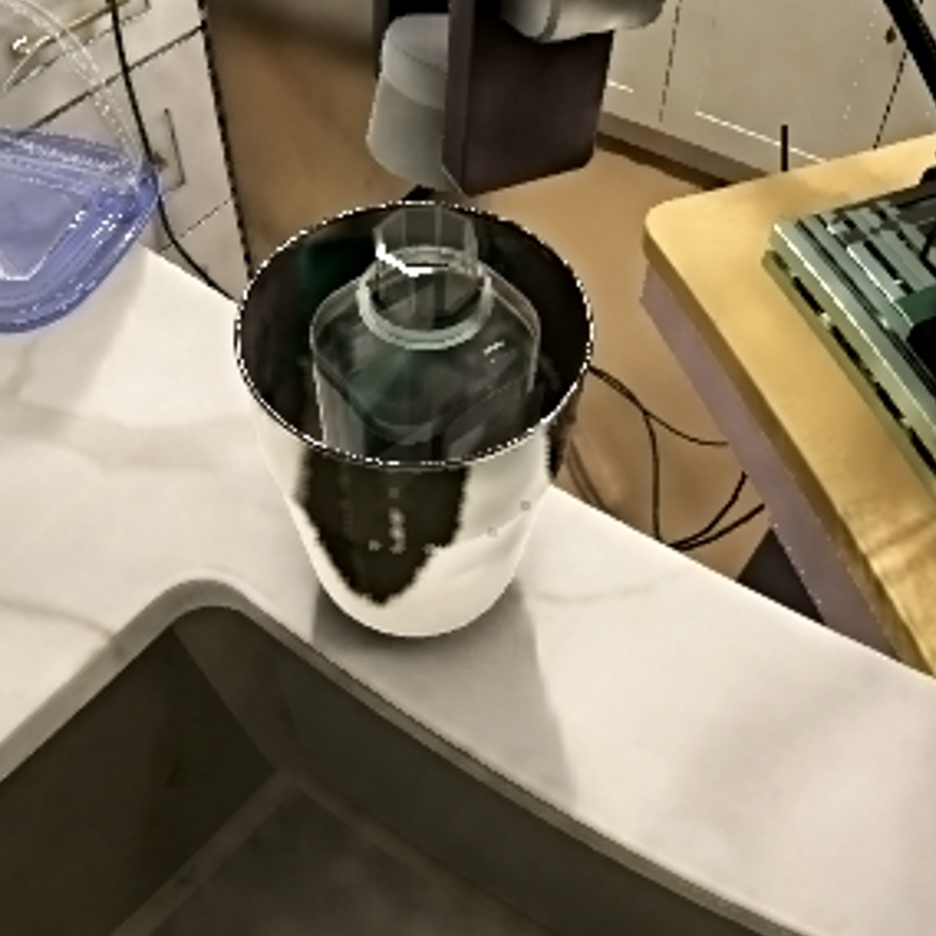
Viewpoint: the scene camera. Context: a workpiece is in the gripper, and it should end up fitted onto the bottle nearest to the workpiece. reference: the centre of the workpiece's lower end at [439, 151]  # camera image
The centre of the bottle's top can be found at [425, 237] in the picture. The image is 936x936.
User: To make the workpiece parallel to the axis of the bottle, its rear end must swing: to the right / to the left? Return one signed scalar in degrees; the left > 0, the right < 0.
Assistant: 11
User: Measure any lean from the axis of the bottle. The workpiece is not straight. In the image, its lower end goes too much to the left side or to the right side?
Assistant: left
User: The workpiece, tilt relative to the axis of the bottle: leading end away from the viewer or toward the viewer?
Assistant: toward
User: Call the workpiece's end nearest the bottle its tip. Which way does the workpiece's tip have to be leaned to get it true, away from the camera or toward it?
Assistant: Away
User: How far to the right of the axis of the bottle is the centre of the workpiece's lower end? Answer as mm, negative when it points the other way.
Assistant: 2
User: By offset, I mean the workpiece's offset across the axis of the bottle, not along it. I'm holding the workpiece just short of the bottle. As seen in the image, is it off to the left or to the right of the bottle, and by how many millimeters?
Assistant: To the right, 2 mm
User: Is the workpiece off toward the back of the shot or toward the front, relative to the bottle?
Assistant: Toward the back
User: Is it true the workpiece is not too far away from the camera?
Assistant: No
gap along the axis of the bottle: 17 mm
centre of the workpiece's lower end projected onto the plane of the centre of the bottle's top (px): [439, 231]
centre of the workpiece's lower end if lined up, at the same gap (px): [424, 156]
